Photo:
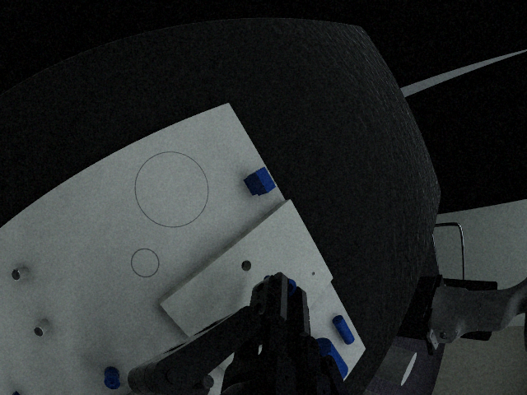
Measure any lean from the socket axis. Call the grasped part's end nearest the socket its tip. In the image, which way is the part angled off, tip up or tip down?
Tip up
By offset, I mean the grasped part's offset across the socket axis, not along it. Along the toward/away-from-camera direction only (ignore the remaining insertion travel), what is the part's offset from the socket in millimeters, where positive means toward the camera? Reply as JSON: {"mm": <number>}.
{"mm": -5.9}
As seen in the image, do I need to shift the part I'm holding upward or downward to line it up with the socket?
upward
